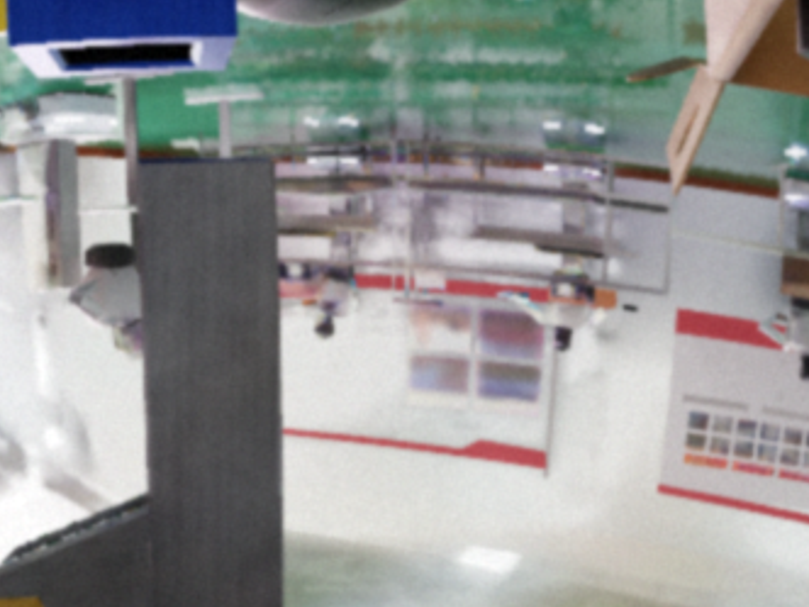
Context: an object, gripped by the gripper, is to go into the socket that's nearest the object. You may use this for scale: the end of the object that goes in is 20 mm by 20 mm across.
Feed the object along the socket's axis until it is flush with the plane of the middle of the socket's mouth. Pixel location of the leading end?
[198, 51]
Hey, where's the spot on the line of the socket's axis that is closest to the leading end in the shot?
[131, 174]
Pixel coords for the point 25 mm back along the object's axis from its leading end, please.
[208, 327]
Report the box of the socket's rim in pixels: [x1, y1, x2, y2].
[50, 43, 198, 71]
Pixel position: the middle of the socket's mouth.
[127, 57]
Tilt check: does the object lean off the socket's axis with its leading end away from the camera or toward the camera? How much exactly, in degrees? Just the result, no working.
9° away
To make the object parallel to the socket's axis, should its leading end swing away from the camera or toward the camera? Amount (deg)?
9° toward
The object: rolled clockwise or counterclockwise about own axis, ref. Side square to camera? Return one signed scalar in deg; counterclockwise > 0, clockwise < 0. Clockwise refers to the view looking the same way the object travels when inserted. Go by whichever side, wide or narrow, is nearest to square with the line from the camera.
-3
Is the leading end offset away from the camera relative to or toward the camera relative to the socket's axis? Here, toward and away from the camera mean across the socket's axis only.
toward
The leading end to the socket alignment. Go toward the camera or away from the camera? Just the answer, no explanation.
away
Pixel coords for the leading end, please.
[202, 171]
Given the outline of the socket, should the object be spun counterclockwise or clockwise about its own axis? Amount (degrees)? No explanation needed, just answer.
1° counterclockwise
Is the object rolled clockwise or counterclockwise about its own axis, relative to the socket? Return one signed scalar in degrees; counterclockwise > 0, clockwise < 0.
-1
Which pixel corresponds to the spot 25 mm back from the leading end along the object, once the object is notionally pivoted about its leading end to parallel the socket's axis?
[206, 327]
